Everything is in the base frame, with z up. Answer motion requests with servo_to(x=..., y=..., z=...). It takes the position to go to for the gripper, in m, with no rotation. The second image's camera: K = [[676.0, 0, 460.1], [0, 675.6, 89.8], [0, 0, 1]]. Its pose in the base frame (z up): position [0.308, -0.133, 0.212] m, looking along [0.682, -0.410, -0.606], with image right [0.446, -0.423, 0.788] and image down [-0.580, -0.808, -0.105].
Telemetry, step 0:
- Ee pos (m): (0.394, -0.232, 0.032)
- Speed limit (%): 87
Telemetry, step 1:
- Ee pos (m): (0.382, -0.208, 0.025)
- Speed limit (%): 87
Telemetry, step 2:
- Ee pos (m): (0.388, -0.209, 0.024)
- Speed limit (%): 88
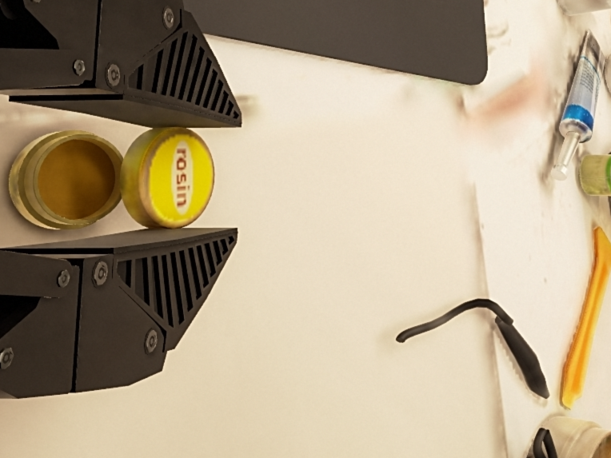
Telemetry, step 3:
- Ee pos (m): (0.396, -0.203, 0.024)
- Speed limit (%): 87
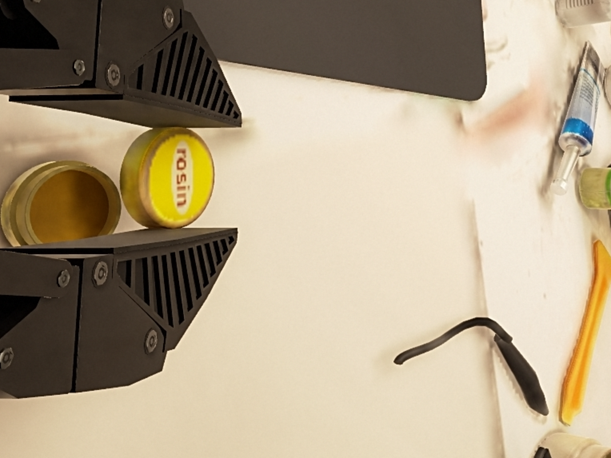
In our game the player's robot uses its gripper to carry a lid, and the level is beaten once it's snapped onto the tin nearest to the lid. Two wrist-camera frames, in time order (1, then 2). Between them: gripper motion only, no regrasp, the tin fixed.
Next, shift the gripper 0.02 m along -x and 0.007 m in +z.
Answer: servo_to(x=0.376, y=-0.203, z=0.031)

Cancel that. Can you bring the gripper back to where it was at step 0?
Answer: servo_to(x=0.394, y=-0.232, z=0.032)
